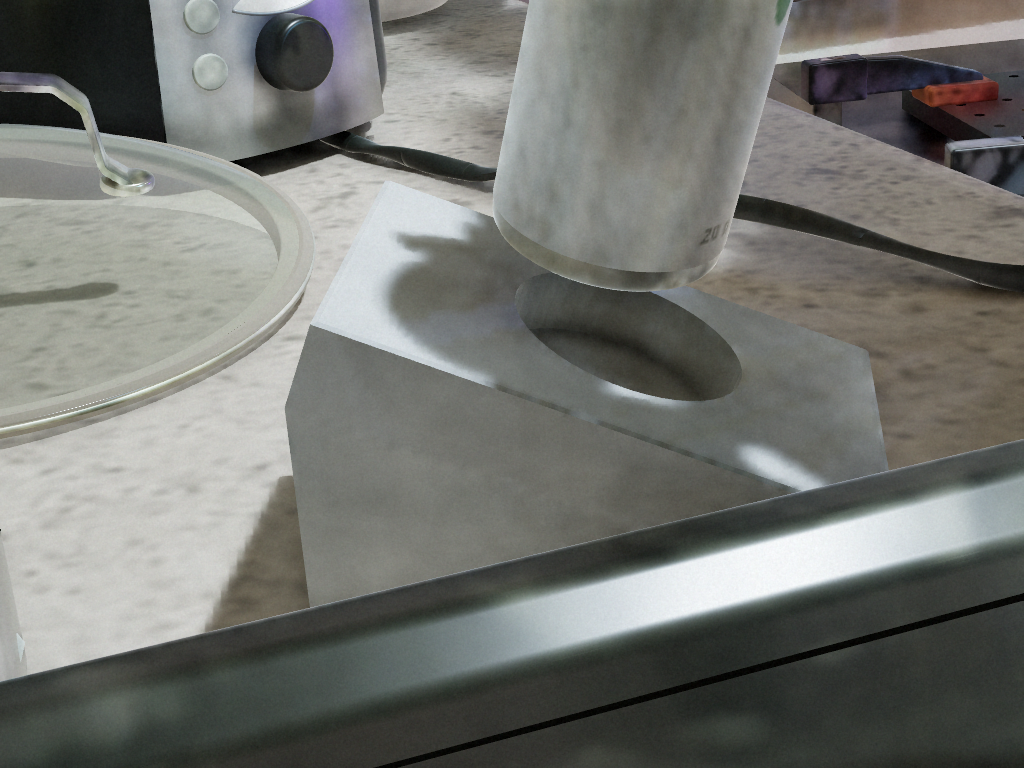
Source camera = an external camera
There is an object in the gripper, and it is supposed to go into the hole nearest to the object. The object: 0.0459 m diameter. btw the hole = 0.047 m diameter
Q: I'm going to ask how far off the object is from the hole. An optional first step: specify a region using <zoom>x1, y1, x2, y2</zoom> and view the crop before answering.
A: <zoom>300, 0, 860, 560</zoom>
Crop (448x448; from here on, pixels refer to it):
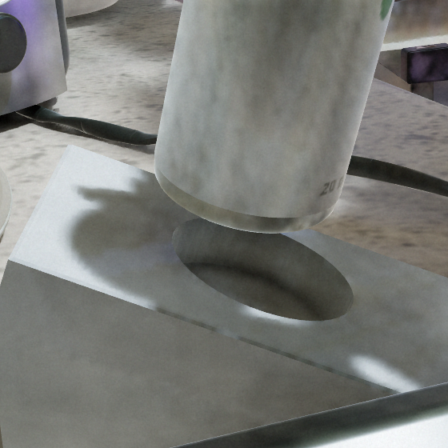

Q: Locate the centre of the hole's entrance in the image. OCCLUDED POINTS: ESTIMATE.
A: [263, 266]

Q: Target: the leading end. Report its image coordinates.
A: [243, 191]

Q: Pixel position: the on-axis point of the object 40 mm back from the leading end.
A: [278, 38]

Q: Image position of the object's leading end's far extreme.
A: [257, 156]

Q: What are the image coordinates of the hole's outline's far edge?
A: [276, 231]

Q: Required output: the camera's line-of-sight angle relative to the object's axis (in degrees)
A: 64°

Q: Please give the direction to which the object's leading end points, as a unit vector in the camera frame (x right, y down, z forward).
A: [-0.18, 0.83, 0.53]

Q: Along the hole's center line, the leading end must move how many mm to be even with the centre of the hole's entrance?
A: 13.8 mm

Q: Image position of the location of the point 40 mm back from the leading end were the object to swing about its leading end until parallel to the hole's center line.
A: [301, 40]

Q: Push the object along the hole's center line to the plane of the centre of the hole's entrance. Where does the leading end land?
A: [224, 240]

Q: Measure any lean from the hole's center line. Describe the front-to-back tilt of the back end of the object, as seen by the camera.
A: Leaning toward the camera

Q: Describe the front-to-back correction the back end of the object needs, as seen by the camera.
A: Leaning away from the camera

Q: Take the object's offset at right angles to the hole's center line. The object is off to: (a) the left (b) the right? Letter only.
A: a

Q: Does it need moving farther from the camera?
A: No.

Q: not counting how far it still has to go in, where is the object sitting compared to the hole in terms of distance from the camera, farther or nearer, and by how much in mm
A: farther, 6.1 mm

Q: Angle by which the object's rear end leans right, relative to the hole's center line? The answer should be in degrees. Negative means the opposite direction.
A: -7

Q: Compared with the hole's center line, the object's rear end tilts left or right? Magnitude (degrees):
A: left, 7°

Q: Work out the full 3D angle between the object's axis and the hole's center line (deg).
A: 9°
